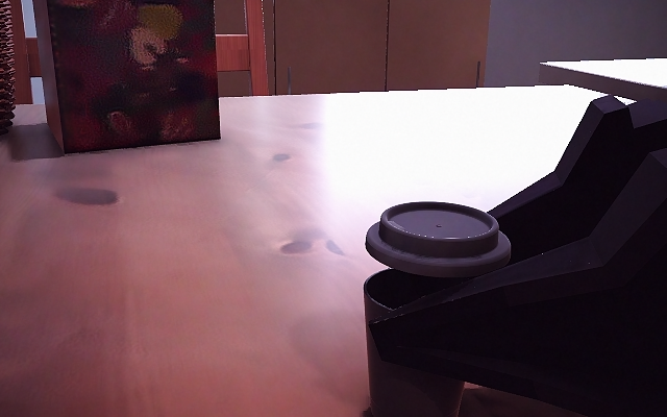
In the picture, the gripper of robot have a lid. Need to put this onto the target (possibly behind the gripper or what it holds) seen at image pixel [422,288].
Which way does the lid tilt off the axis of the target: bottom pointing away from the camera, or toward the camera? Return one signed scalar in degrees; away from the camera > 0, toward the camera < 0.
0
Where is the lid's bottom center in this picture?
[436, 248]
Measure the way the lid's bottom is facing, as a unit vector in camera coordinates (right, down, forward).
[-0.03, 0.95, 0.32]
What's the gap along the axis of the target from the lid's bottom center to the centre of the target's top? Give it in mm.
11.6 mm
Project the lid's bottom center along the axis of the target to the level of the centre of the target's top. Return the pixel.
[434, 290]
